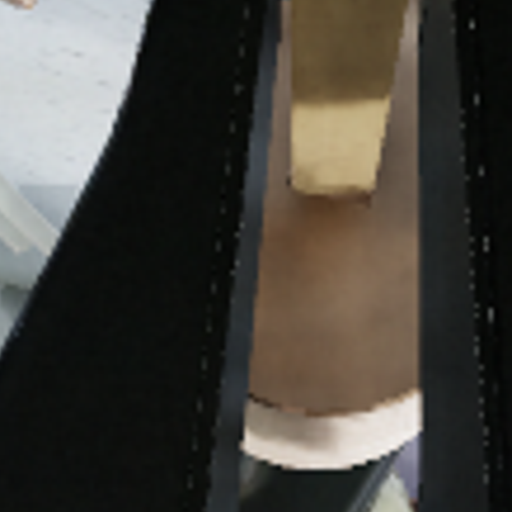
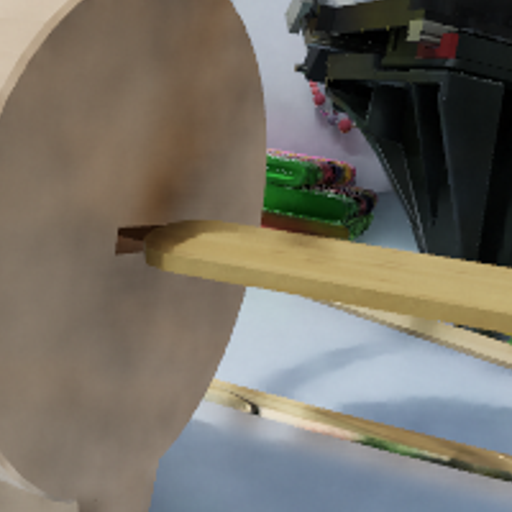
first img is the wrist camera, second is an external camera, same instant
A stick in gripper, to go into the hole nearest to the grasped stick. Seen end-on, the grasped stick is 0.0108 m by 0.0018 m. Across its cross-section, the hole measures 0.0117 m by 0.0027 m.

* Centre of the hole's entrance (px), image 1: (330, 186)
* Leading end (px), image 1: (333, 187)
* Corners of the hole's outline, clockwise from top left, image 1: (292, 165), (373, 186), (369, 206), (286, 185)
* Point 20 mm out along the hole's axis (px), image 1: (334, 142)
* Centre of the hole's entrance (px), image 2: (148, 238)
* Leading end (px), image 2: (153, 237)
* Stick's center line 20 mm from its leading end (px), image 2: (332, 268)
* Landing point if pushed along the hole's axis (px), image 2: (146, 236)
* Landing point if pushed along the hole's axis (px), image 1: (332, 188)

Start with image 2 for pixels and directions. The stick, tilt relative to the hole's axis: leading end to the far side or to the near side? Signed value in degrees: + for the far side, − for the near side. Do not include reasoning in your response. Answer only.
0

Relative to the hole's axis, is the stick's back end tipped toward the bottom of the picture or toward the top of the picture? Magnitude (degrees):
3 degrees up

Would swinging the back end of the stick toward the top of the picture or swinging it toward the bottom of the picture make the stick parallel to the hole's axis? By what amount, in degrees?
3 degrees down

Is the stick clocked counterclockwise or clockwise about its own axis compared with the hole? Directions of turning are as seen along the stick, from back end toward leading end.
Counterclockwise
